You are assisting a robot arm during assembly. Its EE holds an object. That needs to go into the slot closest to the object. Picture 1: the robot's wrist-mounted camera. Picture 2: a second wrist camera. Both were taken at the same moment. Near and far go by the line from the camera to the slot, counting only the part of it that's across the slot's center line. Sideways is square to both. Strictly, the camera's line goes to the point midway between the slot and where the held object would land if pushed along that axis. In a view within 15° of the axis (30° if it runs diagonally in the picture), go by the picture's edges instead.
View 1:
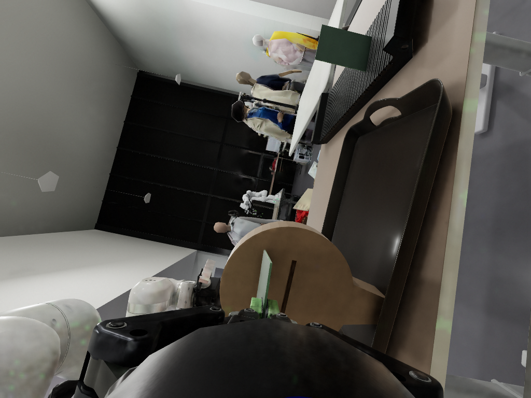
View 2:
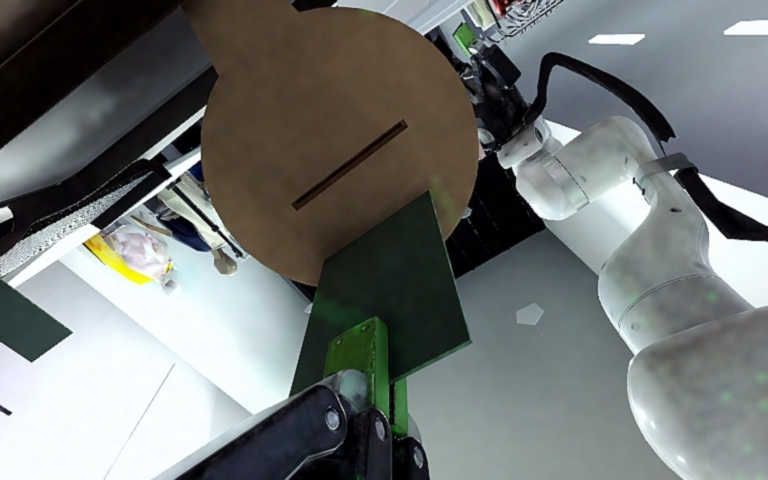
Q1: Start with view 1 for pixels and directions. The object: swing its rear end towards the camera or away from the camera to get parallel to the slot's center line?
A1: away

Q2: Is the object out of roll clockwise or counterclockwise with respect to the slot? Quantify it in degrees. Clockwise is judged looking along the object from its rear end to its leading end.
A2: counterclockwise, 3°

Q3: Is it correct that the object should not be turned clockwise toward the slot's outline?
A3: No

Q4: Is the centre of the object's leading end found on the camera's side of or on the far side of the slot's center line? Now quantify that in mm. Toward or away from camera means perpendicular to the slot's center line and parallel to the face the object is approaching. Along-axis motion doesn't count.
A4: camera's side, 21 mm

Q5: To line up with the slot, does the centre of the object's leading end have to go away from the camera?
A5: yes
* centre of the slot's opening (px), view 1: (286, 293)
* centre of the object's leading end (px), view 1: (259, 284)
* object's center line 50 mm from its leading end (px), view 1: (259, 296)
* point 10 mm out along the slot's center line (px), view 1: (287, 297)
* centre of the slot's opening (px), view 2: (349, 165)
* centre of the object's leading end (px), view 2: (374, 227)
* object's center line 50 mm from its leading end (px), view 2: (372, 274)
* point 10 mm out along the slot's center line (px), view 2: (350, 168)
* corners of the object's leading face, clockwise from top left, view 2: (324, 260), (428, 189), (430, 191), (325, 261)
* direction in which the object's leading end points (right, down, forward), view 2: [0.00, -0.49, 0.87]
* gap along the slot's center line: 12 mm
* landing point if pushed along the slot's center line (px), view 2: (371, 221)
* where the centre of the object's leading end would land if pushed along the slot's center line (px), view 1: (259, 279)

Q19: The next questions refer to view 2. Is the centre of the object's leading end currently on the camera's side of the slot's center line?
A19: no

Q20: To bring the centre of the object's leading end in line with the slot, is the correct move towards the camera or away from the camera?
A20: towards
